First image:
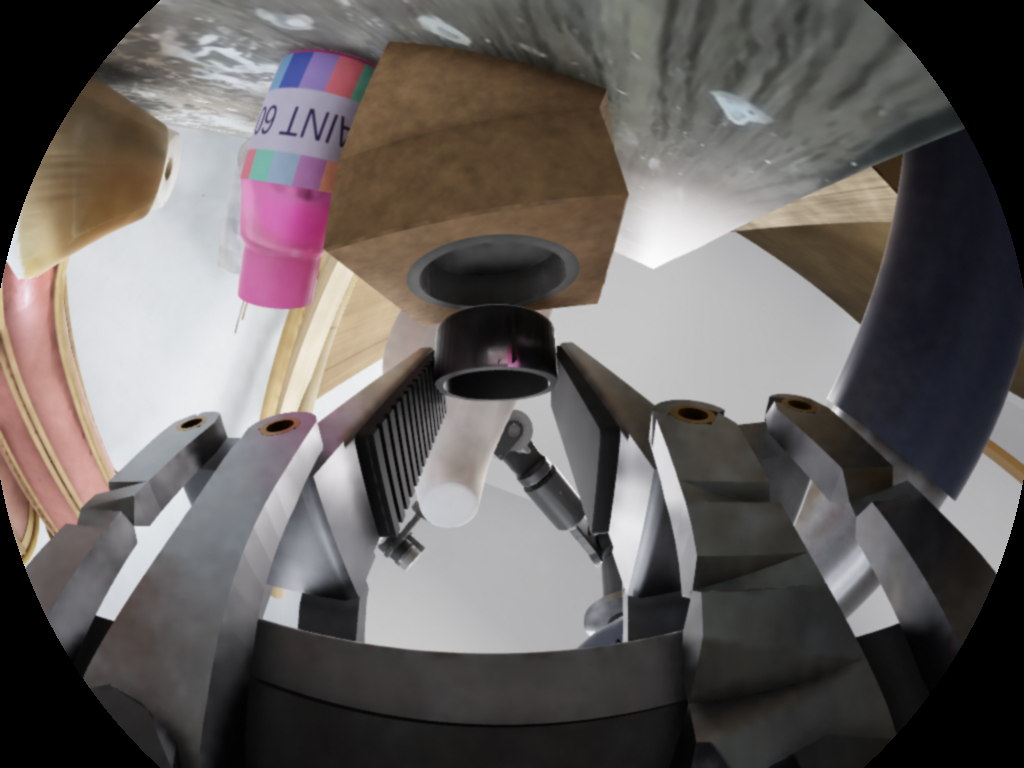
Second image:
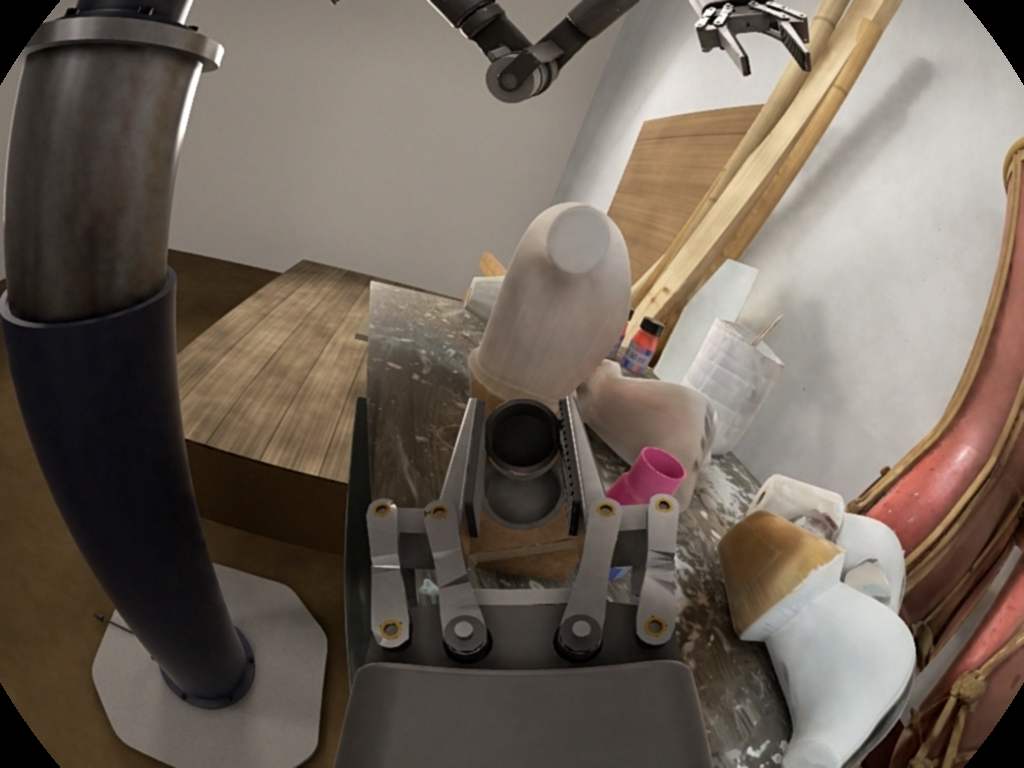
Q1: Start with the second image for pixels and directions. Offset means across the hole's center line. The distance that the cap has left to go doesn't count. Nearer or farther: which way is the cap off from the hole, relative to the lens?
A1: Farther
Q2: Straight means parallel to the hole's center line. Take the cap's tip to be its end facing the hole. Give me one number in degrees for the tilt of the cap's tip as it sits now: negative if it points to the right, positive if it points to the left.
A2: +2°
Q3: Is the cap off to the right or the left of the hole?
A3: It's off to the right.
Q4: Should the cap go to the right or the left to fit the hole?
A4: It should go to the left.
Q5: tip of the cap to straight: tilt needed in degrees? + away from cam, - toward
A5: -9°
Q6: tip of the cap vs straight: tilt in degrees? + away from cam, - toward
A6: +9°
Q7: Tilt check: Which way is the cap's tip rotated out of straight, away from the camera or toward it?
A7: The tip is rotated 9° away from the camera.
